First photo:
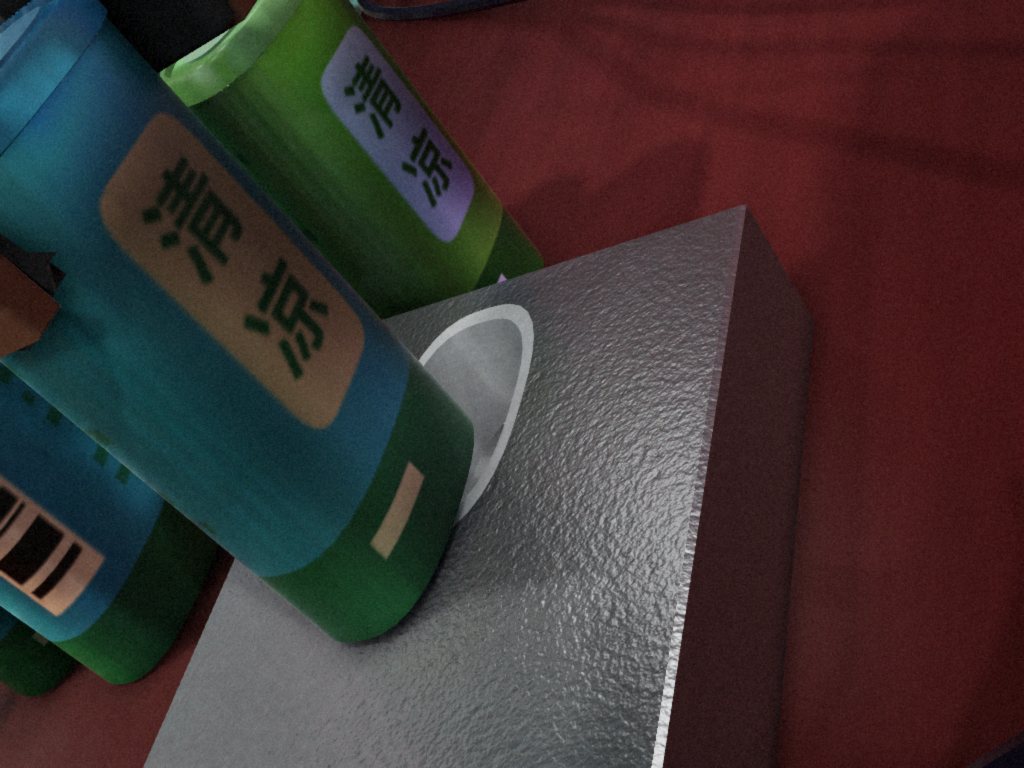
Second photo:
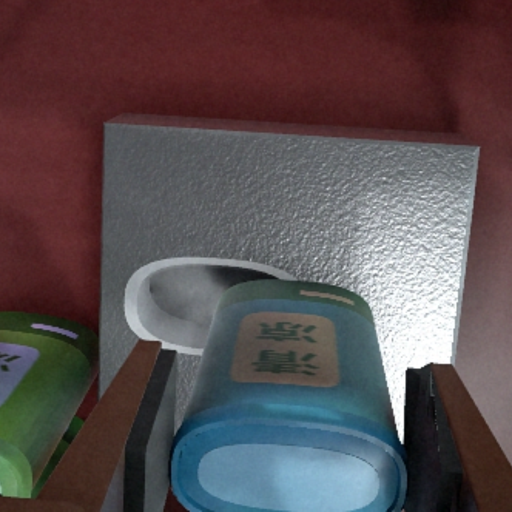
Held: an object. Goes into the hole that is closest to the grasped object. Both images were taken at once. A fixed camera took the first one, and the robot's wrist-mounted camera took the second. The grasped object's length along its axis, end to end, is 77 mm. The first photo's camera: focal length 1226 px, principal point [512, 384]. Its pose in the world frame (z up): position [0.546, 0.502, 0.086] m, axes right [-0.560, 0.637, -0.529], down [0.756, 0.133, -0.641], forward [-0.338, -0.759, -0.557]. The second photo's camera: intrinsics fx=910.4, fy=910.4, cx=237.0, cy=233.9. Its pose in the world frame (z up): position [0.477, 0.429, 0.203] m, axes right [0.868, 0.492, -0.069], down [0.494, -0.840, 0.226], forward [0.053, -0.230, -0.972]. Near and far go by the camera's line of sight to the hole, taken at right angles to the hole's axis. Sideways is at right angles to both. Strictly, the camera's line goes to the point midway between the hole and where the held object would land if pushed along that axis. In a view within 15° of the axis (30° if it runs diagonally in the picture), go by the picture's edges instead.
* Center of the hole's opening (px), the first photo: [449, 418]
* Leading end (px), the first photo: [399, 518]
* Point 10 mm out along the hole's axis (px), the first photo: [410, 374]
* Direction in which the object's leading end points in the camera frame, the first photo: [0.55, 0.64, 0.54]
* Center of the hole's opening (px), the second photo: [216, 308]
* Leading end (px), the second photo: [293, 320]
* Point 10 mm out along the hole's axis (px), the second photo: [212, 320]
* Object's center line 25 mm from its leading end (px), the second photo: [292, 359]
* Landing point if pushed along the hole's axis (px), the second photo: [293, 318]
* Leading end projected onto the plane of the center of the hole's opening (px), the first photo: [407, 525]
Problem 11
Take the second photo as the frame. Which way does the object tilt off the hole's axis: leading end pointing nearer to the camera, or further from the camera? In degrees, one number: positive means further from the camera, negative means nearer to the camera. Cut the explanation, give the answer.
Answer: -1
